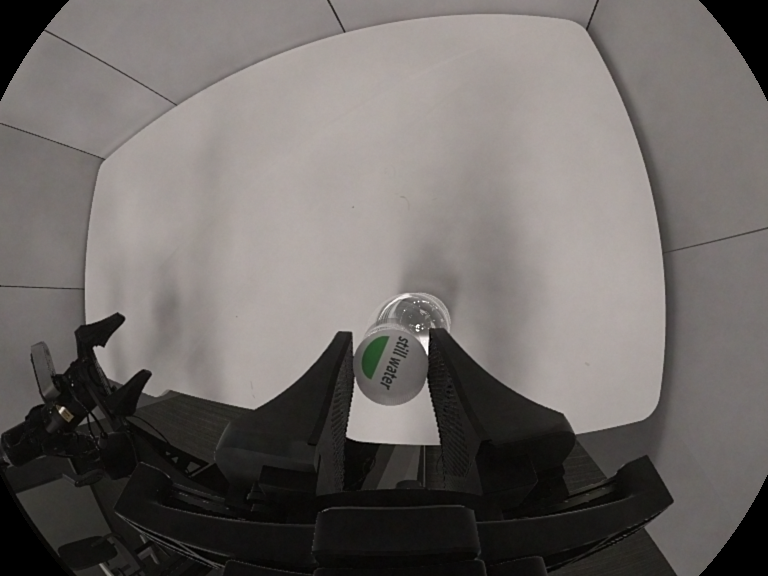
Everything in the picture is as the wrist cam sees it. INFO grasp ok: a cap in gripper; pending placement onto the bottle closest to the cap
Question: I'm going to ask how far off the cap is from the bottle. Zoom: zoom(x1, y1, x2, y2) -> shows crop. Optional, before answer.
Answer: zoom(320, 300, 460, 440)
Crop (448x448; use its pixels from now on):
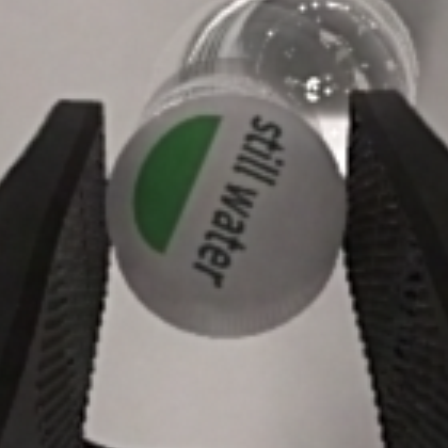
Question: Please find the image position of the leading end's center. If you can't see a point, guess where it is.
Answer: (227, 229)
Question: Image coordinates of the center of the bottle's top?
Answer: (204, 174)
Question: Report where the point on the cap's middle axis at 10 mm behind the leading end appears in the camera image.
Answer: (225, 201)
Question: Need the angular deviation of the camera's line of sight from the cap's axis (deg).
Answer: 21
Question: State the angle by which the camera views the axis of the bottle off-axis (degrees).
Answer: 17
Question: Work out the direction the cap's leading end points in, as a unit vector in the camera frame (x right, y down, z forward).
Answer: [0.04, 0.60, 0.80]
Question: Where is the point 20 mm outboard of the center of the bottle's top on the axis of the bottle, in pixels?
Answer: (168, 204)
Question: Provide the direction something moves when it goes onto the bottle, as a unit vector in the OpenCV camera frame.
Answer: [0.23, 0.03, 0.97]
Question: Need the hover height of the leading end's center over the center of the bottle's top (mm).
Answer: 11.1
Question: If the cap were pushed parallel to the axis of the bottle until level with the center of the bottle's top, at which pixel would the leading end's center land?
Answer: (242, 211)
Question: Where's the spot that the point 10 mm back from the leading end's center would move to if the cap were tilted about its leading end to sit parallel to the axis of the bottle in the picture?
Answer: (211, 248)
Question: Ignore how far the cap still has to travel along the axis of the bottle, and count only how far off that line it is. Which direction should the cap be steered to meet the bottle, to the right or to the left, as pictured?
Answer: It should be steered to the left.
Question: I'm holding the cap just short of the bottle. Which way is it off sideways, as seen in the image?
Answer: Right.
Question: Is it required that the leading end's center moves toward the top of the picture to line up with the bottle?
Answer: yes
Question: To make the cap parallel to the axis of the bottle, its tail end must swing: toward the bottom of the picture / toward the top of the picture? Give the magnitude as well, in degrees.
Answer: 36° down
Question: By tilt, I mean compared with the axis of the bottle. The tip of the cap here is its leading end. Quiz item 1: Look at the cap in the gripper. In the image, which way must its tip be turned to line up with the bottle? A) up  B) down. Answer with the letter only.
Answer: A
